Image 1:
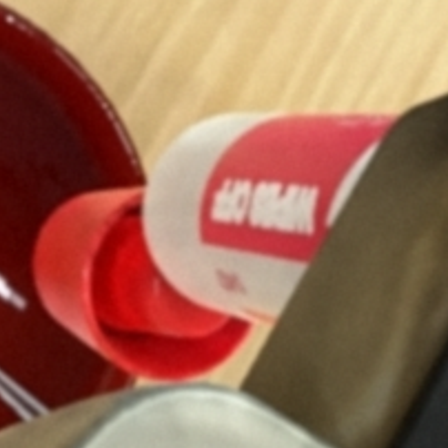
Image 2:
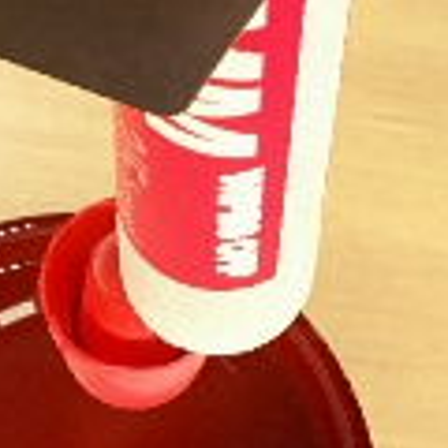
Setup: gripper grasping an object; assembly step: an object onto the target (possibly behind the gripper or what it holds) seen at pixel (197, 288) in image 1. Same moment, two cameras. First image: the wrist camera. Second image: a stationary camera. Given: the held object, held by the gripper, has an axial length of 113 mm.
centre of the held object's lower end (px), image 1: [234, 212]
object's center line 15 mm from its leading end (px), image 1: [290, 220]
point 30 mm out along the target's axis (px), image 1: [341, 318]
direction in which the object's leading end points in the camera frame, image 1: [-0.33, -0.05, 0.94]
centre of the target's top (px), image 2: [134, 266]
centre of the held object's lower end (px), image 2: [216, 267]
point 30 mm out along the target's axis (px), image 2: [139, 158]
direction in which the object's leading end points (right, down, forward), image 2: [0.09, 0.39, 0.92]
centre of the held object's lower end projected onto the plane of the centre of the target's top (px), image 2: [215, 270]
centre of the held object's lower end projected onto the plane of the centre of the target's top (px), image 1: [229, 211]
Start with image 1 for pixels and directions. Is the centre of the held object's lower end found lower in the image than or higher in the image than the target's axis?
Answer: higher
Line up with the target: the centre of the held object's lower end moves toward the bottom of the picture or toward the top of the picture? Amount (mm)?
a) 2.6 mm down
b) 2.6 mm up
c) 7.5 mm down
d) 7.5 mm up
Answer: c
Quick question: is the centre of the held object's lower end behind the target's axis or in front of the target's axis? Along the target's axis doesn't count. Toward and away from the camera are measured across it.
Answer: behind
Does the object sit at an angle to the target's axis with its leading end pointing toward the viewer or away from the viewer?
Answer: away
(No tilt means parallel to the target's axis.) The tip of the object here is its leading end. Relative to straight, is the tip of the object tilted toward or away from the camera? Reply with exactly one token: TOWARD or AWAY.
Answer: AWAY
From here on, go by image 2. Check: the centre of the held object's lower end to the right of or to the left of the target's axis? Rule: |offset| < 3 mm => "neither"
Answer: right
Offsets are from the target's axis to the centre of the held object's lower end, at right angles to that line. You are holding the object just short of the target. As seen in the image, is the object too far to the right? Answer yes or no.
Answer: Yes
